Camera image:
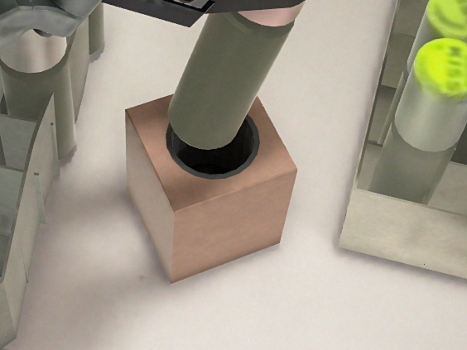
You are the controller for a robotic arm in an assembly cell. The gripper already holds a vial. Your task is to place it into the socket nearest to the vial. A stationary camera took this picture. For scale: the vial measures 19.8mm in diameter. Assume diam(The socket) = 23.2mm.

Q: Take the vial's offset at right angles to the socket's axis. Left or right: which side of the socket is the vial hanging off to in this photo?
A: left
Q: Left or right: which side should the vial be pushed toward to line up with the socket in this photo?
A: right
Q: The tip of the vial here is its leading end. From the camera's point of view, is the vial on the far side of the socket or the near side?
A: The near side
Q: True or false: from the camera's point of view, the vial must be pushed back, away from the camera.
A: True
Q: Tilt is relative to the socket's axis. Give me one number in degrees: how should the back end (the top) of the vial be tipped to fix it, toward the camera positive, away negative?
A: +7°
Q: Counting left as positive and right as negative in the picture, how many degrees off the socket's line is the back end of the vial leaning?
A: -14°
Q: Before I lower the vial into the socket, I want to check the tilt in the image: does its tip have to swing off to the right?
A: Yes
